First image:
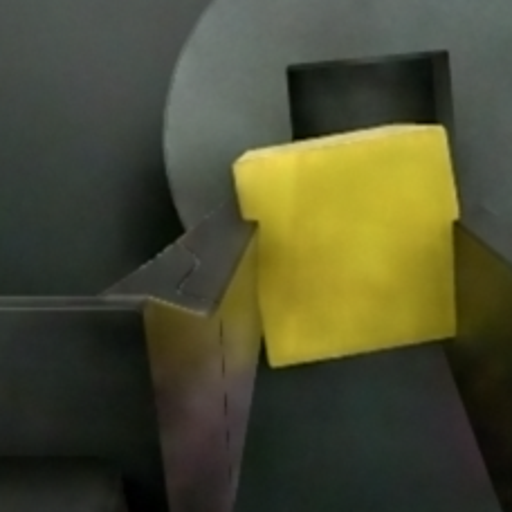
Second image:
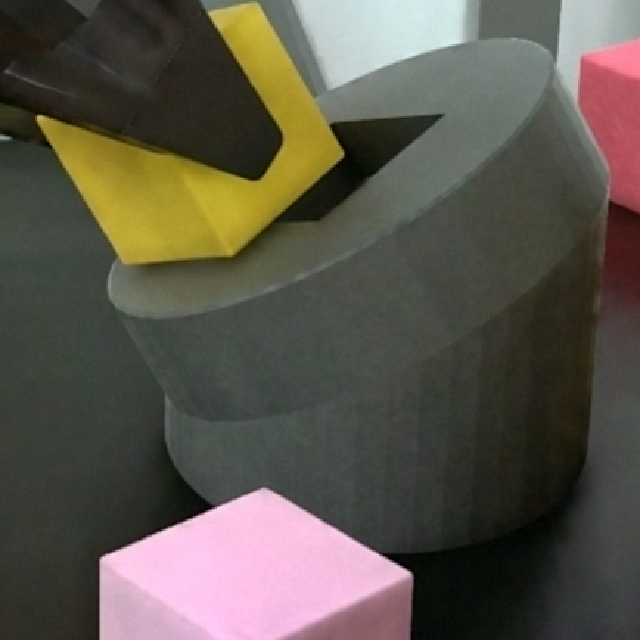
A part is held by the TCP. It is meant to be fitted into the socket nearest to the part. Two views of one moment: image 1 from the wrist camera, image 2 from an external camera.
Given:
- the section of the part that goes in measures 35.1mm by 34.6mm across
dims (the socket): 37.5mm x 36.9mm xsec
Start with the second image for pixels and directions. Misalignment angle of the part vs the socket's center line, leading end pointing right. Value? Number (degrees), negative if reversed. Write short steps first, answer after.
Leading end at (235, 212)
10 mm back along its center line: (209, 170)
If it were straight, that would be at (210, 169)
The difference has a component of 1.1 px left
At about 5.21 px/mm, that's 1.1 / 5.21 = 0.2 mm
Its tail end leans asin(0.2 / 10) = 1° that way, so its leading end points right
Answer: 1

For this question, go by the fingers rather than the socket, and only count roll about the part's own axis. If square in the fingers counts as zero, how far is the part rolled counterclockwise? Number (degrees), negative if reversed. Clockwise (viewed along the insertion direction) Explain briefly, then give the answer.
Across its leading end, its midline runs from (178, 264) to (290, 163)
Square in the fingers, that would run from (169, 264) to (298, 162)
So it's rolled about 10° counterclockwise
Answer: 10

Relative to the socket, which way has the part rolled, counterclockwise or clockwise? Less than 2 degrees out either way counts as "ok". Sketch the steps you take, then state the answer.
Across its leading end, its midline runs from (178, 264) to (290, 163)
Matched to the socket, that would run from (173, 265) to (294, 162)
So it's rolled about 5° counterclockwise
Answer: Counterclockwise
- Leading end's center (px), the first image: (334, 212)
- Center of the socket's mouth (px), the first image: (374, 137)
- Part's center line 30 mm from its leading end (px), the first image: (350, 242)
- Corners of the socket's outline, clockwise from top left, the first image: (285, 64), (448, 48), (462, 209), (300, 224)
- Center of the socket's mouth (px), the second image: (325, 169)
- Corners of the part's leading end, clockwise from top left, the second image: (125, 269), (236, 170), (346, 154), (233, 259)
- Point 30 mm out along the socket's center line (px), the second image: (252, 37)
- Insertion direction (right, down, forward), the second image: [0.47, 0.84, 0.27]
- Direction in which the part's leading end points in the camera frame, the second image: [0.49, 0.83, 0.27]
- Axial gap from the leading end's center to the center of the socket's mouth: 1.0 mm
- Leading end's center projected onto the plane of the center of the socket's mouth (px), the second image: (237, 217)
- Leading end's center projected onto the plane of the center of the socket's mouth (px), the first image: (333, 211)
